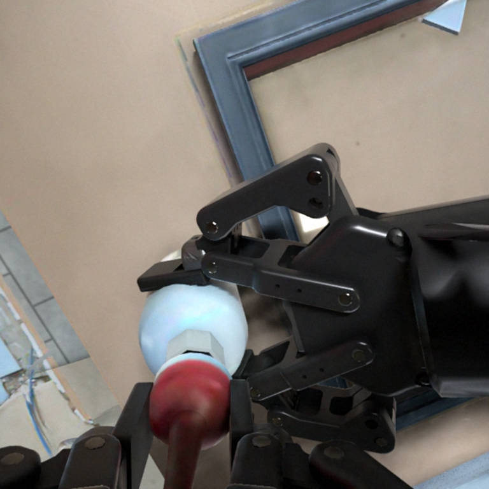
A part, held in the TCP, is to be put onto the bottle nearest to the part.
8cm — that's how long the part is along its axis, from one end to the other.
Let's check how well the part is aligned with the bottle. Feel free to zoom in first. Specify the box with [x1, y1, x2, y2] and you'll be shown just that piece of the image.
[70, 229, 330, 489]
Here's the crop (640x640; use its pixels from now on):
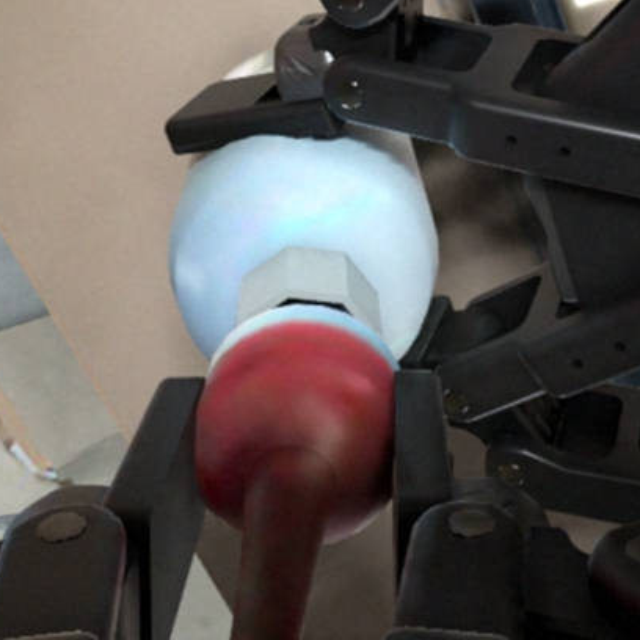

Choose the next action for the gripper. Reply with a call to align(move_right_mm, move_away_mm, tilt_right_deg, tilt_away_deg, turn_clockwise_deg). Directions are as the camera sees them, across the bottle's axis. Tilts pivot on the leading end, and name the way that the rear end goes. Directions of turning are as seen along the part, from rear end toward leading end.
align(0.0, -2.1, 5, 4, 0)
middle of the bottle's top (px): (305, 359)
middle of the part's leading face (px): (305, 393)
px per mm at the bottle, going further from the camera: 5.4
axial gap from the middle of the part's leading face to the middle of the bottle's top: 6.4 mm
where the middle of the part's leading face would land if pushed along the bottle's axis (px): (305, 370)
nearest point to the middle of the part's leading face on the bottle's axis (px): (305, 382)
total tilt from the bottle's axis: 6.4°
